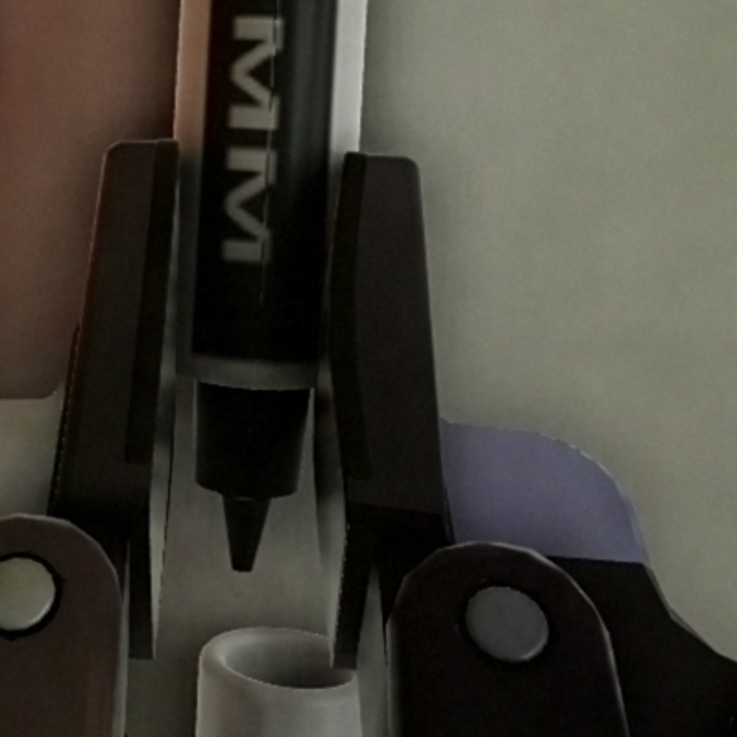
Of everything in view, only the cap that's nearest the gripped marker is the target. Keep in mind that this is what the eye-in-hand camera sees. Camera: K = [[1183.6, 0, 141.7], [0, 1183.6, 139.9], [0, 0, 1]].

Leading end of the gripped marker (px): [242, 568]
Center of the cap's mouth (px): [288, 657]
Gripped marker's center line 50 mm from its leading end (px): [271, 27]
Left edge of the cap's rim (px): [223, 649]
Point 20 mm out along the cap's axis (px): [303, 441]
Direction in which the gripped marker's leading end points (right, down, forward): [-0.05, 1.00, 0.00]
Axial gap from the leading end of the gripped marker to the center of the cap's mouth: 8 mm
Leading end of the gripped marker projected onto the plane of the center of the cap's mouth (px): [236, 658]
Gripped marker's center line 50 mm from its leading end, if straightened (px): [279, 30]
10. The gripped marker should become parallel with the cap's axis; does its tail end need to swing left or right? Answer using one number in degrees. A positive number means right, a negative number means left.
1
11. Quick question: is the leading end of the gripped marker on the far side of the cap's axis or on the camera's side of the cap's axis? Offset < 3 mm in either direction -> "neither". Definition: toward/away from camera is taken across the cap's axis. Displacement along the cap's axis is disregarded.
neither
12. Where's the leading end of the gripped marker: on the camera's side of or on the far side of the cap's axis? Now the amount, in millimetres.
Camera's side, 2 mm
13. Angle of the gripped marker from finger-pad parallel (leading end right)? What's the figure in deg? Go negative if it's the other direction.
0
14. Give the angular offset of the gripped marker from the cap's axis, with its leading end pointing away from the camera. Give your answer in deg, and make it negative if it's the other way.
2
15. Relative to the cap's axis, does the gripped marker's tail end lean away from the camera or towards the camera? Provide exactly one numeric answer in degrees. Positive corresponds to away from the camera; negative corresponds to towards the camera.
-2
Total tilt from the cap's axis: 2 degrees
